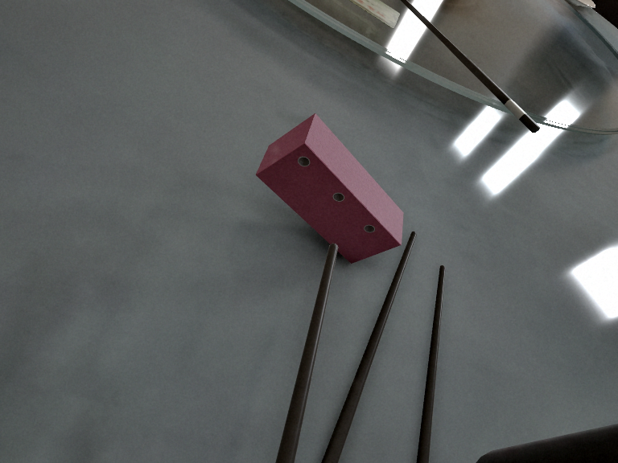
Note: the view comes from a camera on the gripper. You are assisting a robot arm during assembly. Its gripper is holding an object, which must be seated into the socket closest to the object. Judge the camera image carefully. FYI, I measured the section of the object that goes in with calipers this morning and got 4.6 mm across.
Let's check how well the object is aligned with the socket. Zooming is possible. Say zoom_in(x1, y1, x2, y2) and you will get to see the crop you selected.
zoom_in(290, 170, 420, 300)
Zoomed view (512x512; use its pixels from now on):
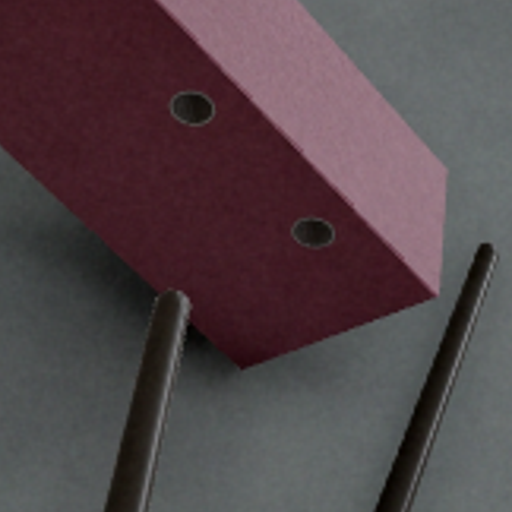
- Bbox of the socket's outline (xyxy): [172, 93, 212, 123]
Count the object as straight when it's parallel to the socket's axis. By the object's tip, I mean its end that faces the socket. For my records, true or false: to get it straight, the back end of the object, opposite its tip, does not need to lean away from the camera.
False
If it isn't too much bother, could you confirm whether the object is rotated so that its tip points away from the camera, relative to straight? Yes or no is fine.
Yes
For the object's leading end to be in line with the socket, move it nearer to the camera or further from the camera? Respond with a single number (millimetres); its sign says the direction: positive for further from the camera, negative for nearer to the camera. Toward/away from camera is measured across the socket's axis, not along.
-0.1
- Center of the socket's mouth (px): [192, 108]
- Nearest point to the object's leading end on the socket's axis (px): [150, 292]
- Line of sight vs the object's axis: 45 degrees
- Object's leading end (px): [174, 298]
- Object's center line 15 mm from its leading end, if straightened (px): [154, 392]
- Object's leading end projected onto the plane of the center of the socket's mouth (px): [213, 113]
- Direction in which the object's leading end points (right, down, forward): [0.20, -0.67, 0.71]
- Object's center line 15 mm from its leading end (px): [154, 386]
